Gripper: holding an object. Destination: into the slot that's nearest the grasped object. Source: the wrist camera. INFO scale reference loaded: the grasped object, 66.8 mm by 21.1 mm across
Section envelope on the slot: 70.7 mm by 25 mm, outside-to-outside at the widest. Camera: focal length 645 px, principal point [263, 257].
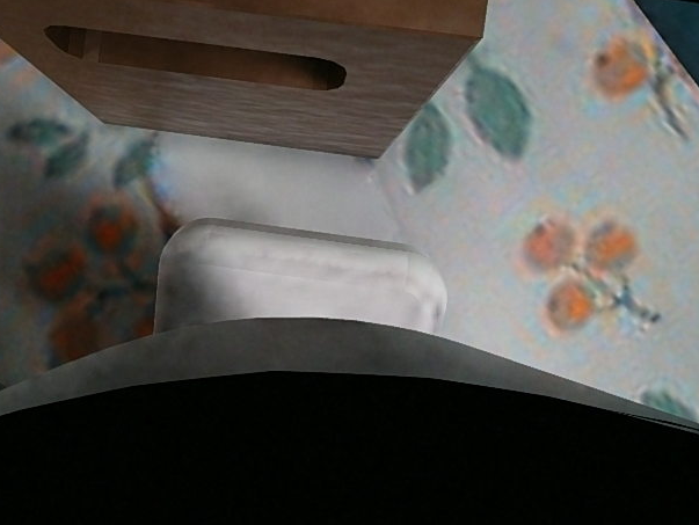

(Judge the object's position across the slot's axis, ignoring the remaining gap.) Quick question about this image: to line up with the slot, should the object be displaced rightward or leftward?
It should be displaced leftward.
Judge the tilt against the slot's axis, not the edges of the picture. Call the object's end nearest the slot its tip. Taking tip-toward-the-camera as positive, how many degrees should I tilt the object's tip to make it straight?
-18 degrees
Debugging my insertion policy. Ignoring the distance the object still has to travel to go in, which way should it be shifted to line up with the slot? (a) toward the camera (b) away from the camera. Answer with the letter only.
b
